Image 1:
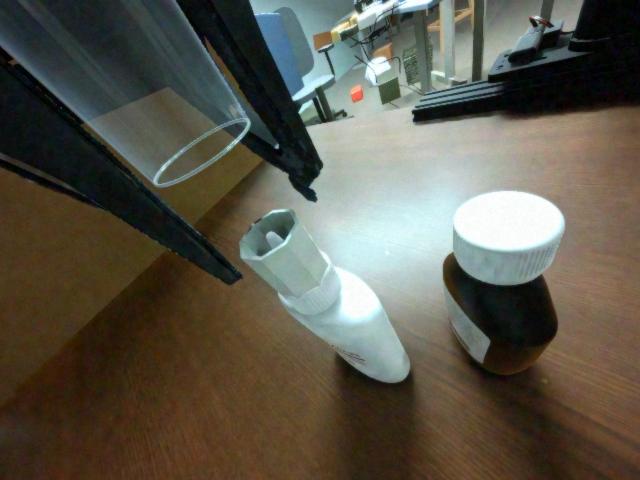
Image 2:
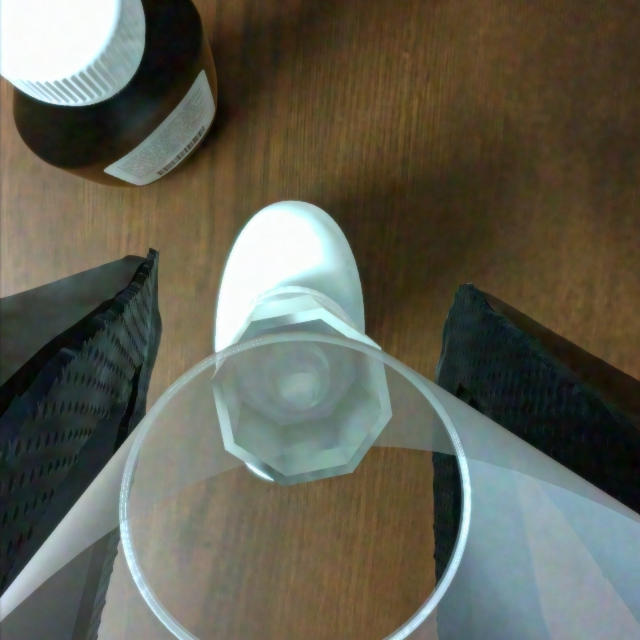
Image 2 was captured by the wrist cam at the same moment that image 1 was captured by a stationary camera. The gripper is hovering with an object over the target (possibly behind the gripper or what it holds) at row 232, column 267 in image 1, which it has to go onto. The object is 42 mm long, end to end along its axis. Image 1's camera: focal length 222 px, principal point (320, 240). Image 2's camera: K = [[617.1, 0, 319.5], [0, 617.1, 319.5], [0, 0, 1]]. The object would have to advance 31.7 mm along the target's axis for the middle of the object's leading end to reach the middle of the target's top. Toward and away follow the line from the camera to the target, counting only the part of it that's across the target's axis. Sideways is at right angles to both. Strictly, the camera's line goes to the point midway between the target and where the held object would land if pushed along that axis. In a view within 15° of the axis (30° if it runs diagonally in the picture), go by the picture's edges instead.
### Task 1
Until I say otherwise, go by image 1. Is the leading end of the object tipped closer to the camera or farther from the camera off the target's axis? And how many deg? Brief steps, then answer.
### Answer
Leading end at (203, 150)
20 mm back along its center line: (134, 68)
If it were straight, that would be at (134, 69)
The difference has a component of 0.8 px closer to the camera
At about 0.84 px/mm, that's 0.8 / 0.84 = 1.0 mm
Its rear end leans asin(1.0 / 20) = 3° that way, so its leading end points farther from the camera
Answer: Farther, 3°

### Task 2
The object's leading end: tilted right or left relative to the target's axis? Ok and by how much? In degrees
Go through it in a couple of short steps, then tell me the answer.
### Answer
Leading end at (203, 150)
20 mm back along its center line: (134, 68)
If it were straight, that would be at (134, 69)
The difference has a component of 0.8 px right
At about 4.68 px/mm, that's 0.8 / 4.68 = 0.2 mm
Its rear end leans asin(0.2 / 20) = 1° that way, so its leading end points left
Answer: Left, 1°

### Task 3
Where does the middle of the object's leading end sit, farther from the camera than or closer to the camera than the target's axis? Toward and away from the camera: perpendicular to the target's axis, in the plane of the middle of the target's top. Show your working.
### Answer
Image 1: leading end at (203, 150), target at (267, 232)
Image 2: leading end at (299, 506), target at (303, 398)
Let g be the gap along the axis, d the offset away from image 1's camera, and s the offset to the right in image 1
s ≈ 1.1 mm
In image 1 it looks 28.5 mm out along the axis: 0.86 g + 0.52 d = 28.5
In image 2 it looks 9.1 mm out along the axis: 0.24 g + 0.79 d - 0.56 s = 9.1
Solving: g = 31.5 mm, d = 2.7 mm
Answer: Farther
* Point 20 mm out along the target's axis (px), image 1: (230, 189)
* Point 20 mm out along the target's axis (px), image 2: (313, 442)
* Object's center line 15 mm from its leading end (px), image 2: (314, 591)
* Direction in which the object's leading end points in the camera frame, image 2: [-0.09, -0.06, 0.99]
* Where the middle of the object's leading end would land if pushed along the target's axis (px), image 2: (288, 413)
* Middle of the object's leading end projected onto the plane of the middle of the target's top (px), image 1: (267, 227)

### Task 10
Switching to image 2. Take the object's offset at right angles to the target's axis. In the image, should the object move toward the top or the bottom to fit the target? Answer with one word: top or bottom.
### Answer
top

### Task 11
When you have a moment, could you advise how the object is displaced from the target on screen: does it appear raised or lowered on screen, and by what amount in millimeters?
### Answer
Lowered, 2.1 mm
